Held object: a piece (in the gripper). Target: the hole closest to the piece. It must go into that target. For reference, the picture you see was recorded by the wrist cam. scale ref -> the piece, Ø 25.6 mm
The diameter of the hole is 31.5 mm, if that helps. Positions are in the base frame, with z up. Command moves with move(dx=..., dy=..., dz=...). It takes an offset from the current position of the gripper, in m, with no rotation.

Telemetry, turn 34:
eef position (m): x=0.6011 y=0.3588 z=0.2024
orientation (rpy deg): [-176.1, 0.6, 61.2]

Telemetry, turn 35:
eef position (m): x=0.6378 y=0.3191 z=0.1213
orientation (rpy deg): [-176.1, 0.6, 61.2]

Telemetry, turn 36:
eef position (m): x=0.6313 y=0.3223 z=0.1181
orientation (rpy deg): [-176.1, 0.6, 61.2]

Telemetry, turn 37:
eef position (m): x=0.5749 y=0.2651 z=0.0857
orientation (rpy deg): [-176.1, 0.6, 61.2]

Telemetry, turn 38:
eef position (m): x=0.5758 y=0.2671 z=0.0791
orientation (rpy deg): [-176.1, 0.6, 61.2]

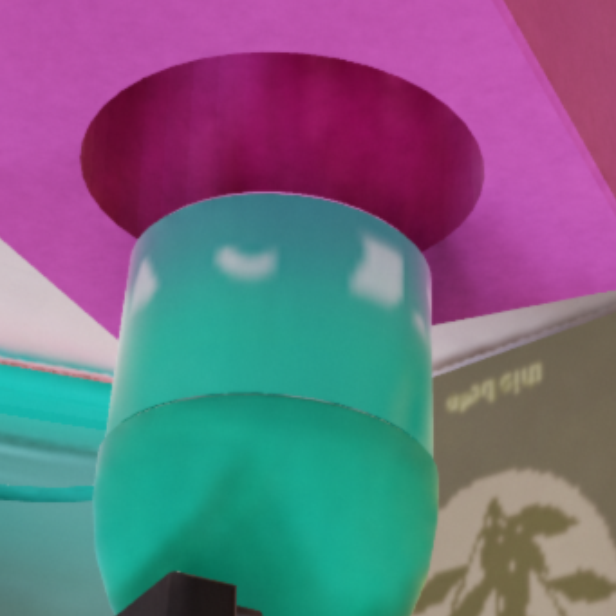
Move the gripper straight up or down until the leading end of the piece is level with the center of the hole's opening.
move(dx=0.0000, dy=0.0000, dz=-0.0066)
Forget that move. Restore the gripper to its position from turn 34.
move(dx=0.0253, dy=0.0917, dz=0.1233)
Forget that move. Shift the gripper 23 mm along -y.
move(dx=0.0000, dy=-0.0230, dz=0.0000)
